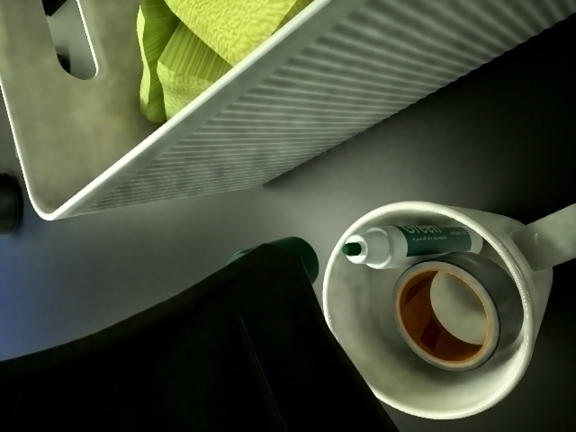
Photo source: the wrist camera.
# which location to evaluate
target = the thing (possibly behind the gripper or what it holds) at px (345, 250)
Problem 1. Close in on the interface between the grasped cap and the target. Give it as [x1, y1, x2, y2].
[250, 200, 380, 330]
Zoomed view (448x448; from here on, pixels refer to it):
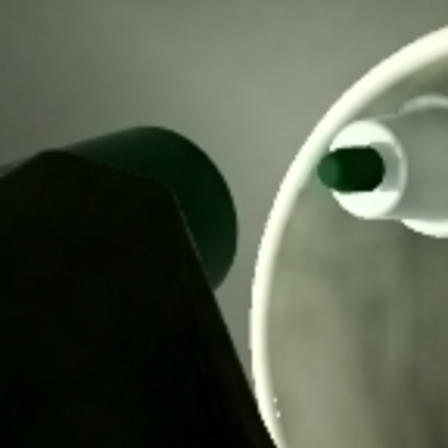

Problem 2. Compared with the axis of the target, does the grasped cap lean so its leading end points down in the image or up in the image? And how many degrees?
7° up

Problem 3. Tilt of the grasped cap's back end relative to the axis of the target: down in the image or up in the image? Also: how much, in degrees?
7° down
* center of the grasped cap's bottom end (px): [162, 214]
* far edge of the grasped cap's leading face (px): [92, 231]
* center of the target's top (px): [328, 172]
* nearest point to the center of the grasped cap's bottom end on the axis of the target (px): [140, 215]
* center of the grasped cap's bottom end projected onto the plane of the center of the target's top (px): [348, 171]
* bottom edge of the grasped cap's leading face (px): [190, 304]

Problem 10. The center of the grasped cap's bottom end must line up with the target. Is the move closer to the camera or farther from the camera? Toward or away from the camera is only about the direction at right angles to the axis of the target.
farther

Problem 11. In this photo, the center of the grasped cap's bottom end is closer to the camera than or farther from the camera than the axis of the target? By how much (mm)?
2 mm closer
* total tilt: 7°
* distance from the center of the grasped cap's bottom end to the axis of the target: 3 mm
